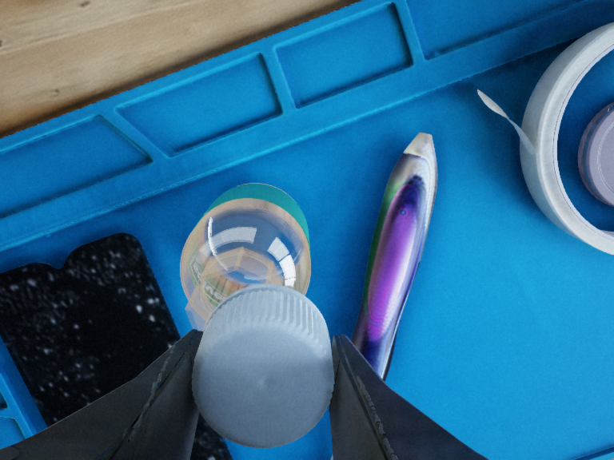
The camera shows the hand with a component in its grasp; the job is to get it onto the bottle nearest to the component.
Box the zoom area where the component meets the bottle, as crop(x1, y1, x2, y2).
crop(140, 170, 430, 460)
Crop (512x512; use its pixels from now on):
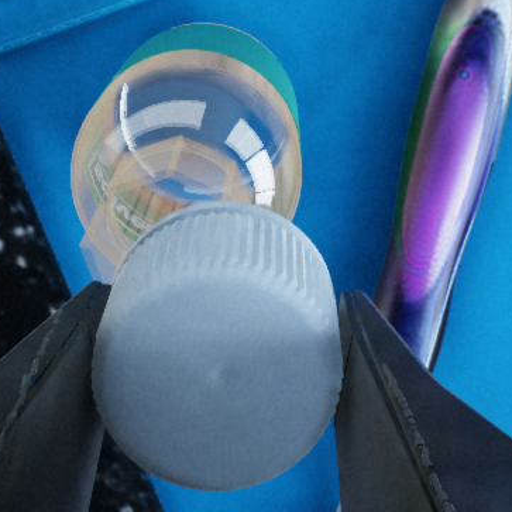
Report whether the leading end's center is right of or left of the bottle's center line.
Right
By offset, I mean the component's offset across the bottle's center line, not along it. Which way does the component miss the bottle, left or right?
right
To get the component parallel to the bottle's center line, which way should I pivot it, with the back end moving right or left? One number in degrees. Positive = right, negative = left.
0
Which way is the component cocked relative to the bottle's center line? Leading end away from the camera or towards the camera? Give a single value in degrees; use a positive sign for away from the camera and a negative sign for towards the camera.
0
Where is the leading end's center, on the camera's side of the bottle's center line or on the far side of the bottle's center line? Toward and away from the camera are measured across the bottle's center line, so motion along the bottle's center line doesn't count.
Far side
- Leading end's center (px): [224, 306]
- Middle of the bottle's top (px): [165, 250]
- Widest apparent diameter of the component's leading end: 221 px
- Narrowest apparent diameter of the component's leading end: 205 px
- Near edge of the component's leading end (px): [245, 202]
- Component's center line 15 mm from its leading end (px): [219, 352]
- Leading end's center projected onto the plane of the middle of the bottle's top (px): [228, 272]
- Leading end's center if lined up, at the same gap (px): [156, 282]
